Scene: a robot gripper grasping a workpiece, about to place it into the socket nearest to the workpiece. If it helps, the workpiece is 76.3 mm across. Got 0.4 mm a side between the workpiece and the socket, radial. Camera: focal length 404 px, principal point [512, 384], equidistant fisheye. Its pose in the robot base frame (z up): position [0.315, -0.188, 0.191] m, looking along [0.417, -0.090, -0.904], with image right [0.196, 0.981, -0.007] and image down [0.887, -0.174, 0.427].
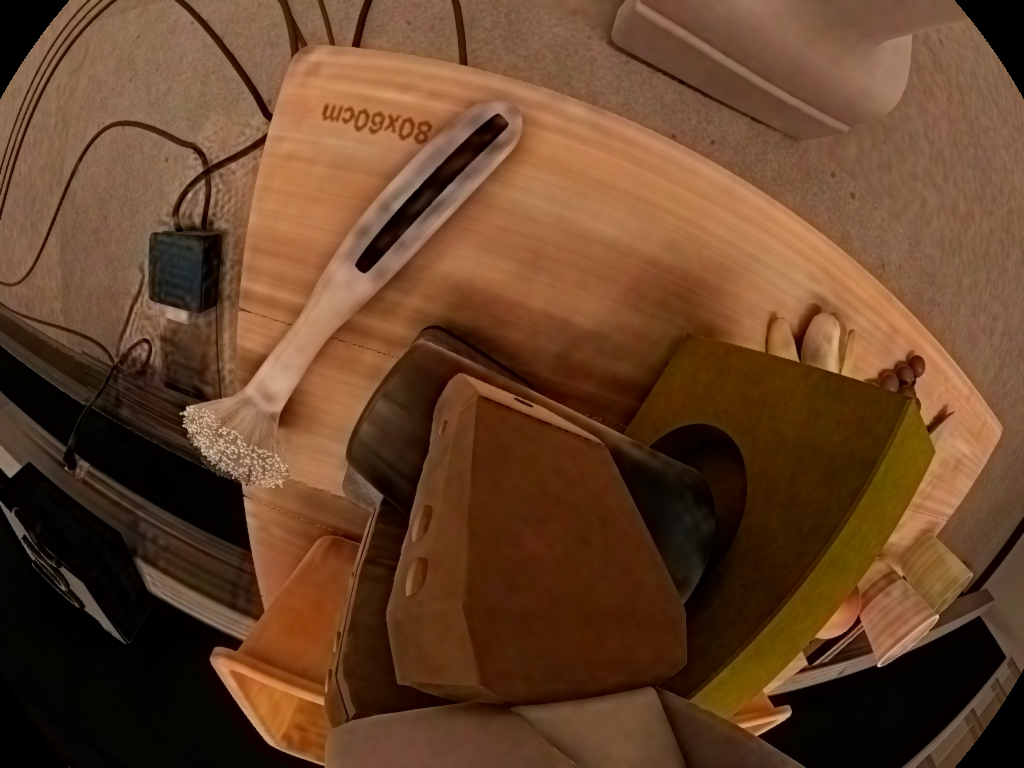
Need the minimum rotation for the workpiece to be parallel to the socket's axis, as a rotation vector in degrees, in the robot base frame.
[-6, 5, -1]
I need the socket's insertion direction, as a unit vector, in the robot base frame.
[0.70, 0.72, 0.00]
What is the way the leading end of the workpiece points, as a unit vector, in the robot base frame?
[0.68, 0.72, 0.14]
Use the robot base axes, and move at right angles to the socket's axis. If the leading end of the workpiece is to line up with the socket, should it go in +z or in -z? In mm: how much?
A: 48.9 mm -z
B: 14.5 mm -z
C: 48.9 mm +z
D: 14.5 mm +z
B
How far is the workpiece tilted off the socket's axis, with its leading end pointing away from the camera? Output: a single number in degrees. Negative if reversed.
-7
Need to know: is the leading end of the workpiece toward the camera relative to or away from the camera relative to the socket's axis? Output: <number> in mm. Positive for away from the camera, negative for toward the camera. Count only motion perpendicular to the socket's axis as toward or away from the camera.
-4.9
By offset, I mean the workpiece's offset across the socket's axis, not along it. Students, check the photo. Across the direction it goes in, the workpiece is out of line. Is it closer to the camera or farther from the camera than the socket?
Closer
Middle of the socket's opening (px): [666, 509]
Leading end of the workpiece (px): [639, 553]
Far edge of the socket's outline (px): [617, 490]
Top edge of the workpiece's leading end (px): [686, 464]
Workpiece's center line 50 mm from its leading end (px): [528, 492]
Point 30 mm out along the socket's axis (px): [610, 480]
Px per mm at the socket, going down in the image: 2.5
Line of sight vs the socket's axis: 49°
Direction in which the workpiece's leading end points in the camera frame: [0.84, 0.53, 0.10]
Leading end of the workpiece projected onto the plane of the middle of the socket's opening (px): [650, 558]
